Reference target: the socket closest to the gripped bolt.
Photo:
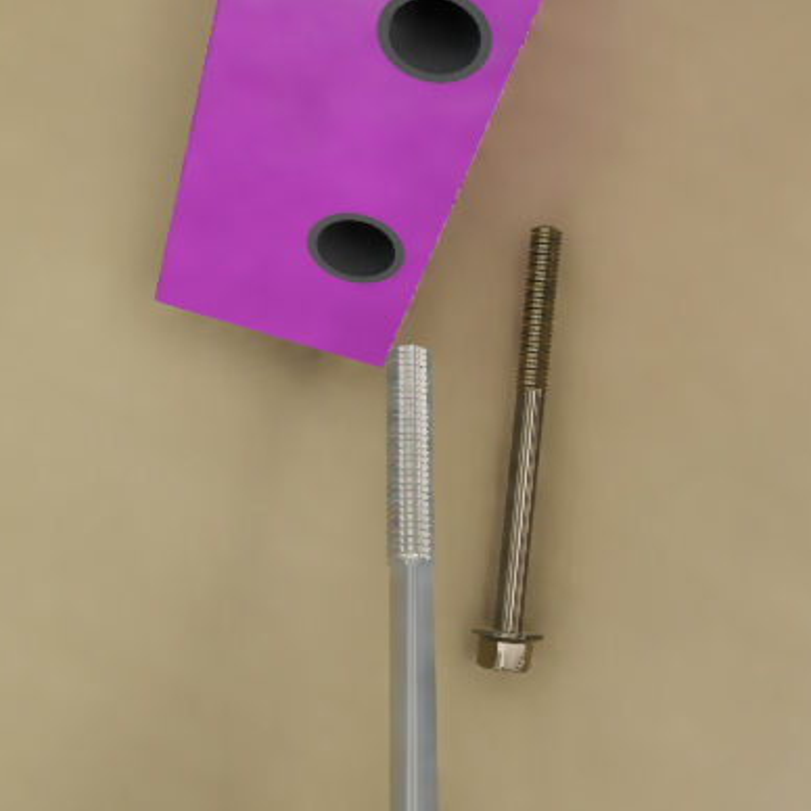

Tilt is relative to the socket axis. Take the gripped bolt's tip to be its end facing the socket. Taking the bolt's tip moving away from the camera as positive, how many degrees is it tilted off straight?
-6°
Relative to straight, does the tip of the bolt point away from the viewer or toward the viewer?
toward
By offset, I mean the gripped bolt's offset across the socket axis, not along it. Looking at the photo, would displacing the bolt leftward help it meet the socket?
Yes
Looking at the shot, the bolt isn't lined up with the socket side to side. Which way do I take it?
Left
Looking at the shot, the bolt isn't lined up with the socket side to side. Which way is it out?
Right
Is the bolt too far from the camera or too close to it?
Too close to the camera, by 5 mm.
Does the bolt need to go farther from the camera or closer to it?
Farther from the camera, by 5 mm.
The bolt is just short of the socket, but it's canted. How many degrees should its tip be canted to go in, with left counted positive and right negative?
-10°
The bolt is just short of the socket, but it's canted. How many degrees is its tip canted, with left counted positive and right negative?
+10°
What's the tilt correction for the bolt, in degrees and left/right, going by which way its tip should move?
10° right
